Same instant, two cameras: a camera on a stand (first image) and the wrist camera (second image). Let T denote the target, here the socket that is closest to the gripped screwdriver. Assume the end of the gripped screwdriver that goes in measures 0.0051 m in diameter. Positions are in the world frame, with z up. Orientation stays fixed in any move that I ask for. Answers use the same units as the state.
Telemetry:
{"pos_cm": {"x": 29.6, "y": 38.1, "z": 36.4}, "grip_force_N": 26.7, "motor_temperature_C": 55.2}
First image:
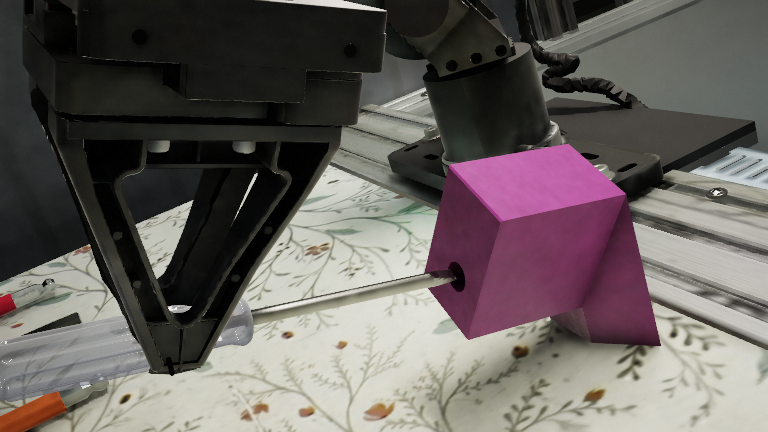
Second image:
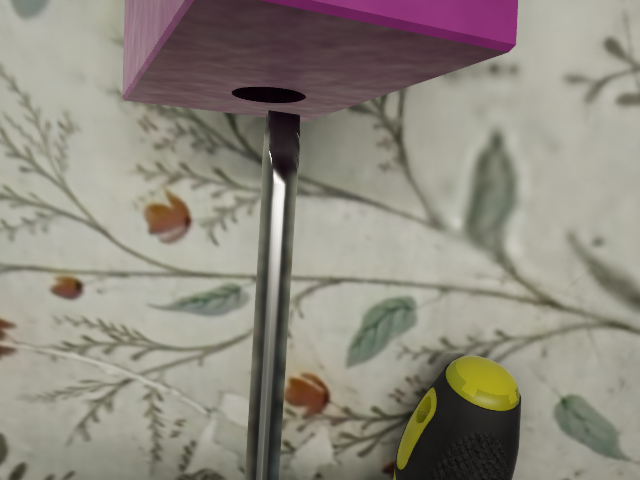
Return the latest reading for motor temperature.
55.2 C
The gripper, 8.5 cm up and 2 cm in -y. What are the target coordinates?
{"x": 29.6, "y": 36.1, "z": 44.9}
